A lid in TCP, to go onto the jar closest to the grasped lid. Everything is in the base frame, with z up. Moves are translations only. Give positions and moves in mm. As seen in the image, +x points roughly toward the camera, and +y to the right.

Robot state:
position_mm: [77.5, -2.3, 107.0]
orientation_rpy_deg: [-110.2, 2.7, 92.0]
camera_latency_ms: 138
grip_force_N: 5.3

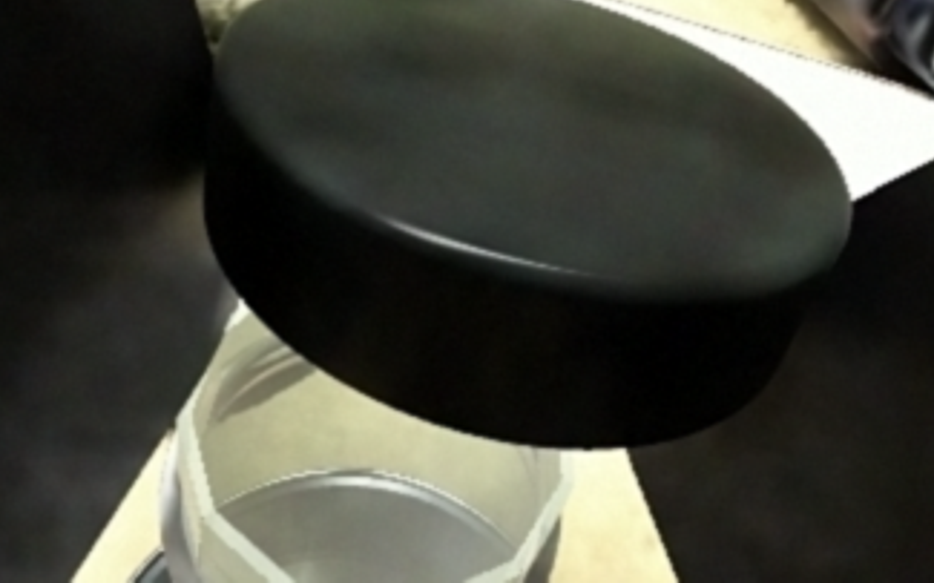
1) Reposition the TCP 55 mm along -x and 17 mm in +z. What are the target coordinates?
[22.5, -2.3, 124.0]
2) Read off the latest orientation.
[-110.2, 2.7, 92.0]
